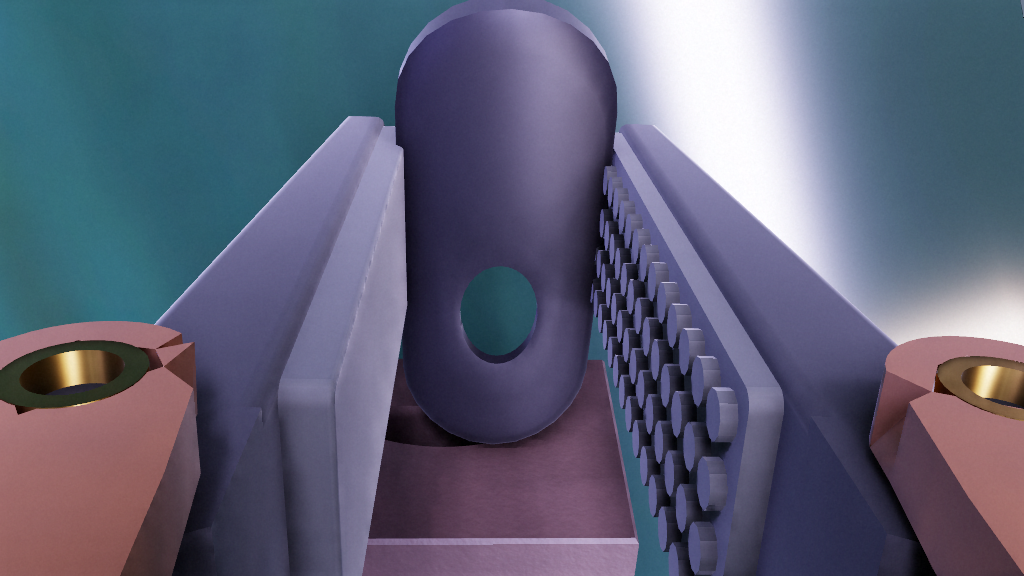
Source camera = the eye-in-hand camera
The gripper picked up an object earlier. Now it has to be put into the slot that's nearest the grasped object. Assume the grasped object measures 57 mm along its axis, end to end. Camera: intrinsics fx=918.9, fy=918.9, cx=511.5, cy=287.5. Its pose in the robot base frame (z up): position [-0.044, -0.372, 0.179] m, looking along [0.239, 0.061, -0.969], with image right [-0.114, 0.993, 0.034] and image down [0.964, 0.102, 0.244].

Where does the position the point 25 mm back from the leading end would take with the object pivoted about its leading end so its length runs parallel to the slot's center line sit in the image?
(496, 271)
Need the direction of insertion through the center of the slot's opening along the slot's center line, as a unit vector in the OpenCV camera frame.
[-0.03, 0.84, 0.54]
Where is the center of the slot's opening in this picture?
(444, 425)
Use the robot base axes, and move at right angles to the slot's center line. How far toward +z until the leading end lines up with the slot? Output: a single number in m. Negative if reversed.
-0.002
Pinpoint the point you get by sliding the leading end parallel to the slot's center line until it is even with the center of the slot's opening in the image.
(492, 437)
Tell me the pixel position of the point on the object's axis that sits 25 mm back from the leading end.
(498, 274)
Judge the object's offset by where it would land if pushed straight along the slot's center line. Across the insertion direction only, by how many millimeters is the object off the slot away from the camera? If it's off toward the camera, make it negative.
-2 mm
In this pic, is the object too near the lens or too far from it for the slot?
Too near
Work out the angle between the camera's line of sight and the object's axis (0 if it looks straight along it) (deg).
47
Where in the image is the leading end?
(492, 432)
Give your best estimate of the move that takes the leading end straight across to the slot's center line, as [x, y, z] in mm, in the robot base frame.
[-0.1, -6.5, -2.3]
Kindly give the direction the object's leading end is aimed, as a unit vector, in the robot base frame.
[0.94, 0.08, -0.33]
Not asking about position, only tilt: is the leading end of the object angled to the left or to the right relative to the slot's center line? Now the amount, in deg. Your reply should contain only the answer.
1° left
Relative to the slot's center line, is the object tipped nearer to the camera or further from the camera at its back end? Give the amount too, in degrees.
1° nearer
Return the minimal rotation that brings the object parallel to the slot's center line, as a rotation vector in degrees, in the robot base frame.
[0, -1, 1]
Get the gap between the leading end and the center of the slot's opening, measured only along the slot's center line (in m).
0.001
